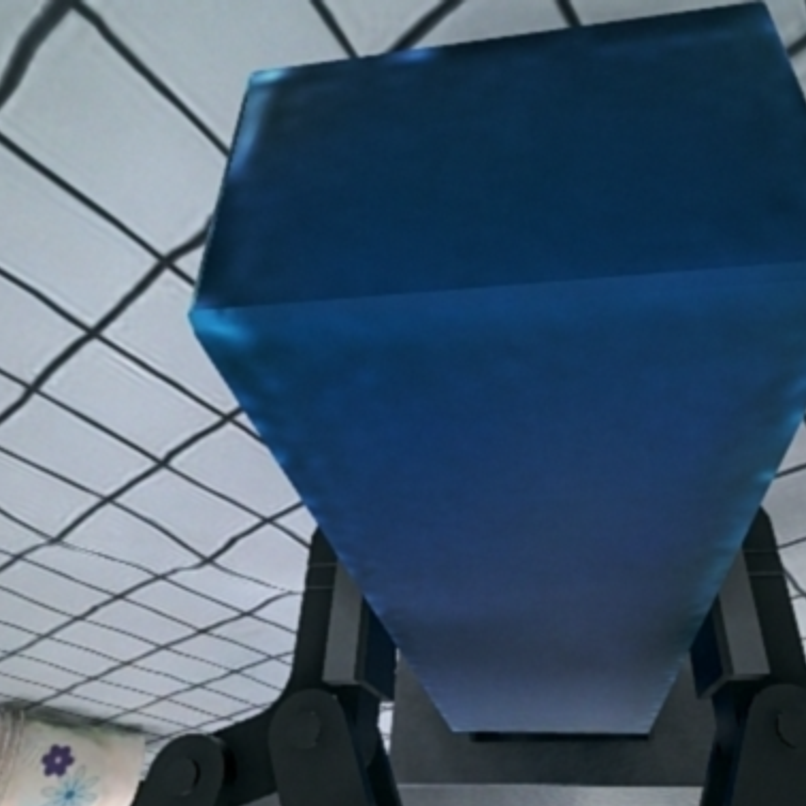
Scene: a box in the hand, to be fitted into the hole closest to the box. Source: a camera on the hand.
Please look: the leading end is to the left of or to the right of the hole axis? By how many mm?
left, 2.8 mm
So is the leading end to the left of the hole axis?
yes
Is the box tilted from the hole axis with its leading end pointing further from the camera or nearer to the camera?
further
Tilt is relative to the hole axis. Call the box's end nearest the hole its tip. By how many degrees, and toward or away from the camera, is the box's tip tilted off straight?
5.9 degrees, away from the camera.
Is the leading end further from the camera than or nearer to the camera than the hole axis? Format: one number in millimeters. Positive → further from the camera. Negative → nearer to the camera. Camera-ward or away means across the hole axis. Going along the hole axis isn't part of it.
-3.2
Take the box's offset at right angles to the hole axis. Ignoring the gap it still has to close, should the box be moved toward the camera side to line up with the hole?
No
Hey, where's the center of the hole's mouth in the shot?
[554, 680]
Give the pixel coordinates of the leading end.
[544, 667]
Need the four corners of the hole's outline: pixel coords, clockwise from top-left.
[468, 628], [636, 623], [655, 740], [465, 742]
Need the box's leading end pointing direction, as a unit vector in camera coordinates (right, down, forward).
[0.12, 0.58, 0.80]
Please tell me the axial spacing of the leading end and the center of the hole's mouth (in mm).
19.0 mm
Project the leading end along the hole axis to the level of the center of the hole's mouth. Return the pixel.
[546, 691]
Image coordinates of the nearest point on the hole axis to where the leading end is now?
[553, 655]
